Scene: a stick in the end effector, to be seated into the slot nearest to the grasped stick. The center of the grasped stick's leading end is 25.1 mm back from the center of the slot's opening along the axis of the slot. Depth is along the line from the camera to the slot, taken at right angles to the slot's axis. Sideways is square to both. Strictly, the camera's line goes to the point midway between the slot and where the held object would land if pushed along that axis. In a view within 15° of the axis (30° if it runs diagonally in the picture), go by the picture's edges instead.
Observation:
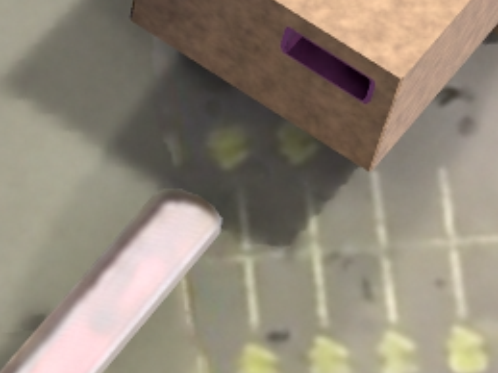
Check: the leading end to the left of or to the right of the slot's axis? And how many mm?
left, 0.9 mm
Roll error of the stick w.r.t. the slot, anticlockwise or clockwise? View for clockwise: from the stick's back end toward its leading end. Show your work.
Across its leading end, its midline runs from [171, 185] to [227, 213]
Matched to the slot, that would run from [171, 181] to [227, 217]
So it's rolled about 9° anticlockwise
Answer: anticlockwise
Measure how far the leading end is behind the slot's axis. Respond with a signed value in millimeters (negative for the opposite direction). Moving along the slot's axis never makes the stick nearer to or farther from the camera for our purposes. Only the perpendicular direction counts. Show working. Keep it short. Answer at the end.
Leading end at [199, 199], slot at [327, 65]
Gap along the axis ≈ 25.1 mm
Pushed straight in, it lands at [294, 93]
Its miss has a component of 42.0 px away from the viewer
Scale that way ≈ 4.19 px/mm
Offset = 42.0 / 4.19 = 10.0 mm
Answer: 10.0
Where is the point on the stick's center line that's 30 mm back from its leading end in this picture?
[76, 342]
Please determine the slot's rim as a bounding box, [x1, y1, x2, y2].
[283, 29, 371, 102]
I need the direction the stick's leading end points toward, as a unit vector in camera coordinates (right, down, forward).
[0.55, -0.63, 0.55]
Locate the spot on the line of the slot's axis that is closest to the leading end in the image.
[230, 173]
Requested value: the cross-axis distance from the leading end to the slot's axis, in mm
10.0 mm
